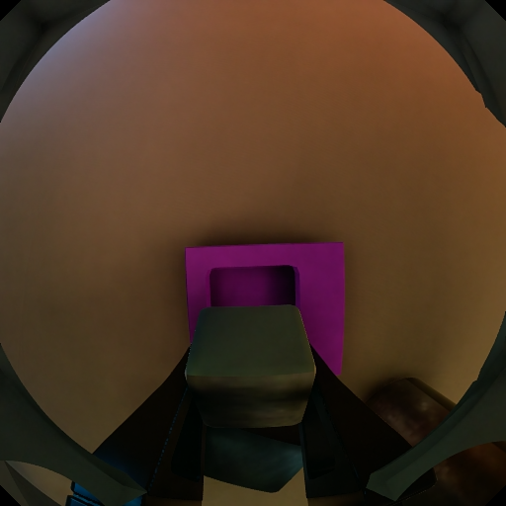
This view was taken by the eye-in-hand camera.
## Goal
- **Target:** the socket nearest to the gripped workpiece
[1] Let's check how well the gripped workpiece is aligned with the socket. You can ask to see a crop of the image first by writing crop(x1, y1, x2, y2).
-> crop(160, 200, 430, 470)
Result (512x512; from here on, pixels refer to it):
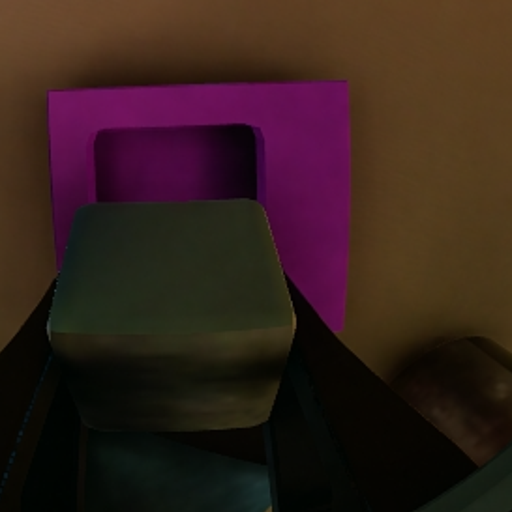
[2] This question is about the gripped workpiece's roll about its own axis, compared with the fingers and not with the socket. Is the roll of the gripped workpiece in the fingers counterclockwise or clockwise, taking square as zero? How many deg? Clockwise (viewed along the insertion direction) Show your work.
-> Across its leading end, its midline runs from [89, 263] to [253, 258]
Square in the fingers, that would run from [89, 262] to [253, 259]
So it's rolled about 1° counterclockwise
So: Counterclockwise, 1 degree
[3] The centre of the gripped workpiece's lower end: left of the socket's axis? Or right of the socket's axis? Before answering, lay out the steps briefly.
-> Leading end at [171, 262], socket at [177, 214]
Gap along the axis ≈ 10.5 mm
Pushed straight in, it lands at [170, 249]
Its miss has a component of 8.5 px left
Scale that way ≈ 3.98 px/mm
Offset = 8.5 / 3.98 = 2.1 mm
So: Left
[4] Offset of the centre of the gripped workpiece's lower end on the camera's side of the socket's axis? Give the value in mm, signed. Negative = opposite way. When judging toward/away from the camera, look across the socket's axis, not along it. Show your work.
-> Leading end at [171, 262], socket at [177, 214]
Gap along the axis ≈ 10.5 mm
Pushed straight in, it lands at [170, 249]
Its miss has a component of 34.1 px away from the camera
Scale that way ≈ 3.77 px/mm
Offset = 34.1 / 3.77 = 9.0 mm
So: -9.0
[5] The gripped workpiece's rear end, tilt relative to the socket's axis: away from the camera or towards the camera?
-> Away
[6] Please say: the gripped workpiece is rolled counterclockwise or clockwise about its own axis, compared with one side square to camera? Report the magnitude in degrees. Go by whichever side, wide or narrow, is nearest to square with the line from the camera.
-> Counterclockwise, 1 degree
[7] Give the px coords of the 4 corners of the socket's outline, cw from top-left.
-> [85, 128], [264, 122], [265, 290], [95, 297]
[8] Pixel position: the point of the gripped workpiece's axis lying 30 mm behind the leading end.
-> [173, 372]
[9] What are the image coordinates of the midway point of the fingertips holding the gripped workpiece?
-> [172, 278]
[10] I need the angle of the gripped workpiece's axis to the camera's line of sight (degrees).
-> 45 degrees
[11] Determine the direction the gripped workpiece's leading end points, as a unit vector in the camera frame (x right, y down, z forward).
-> [-0.02, -0.41, 0.91]
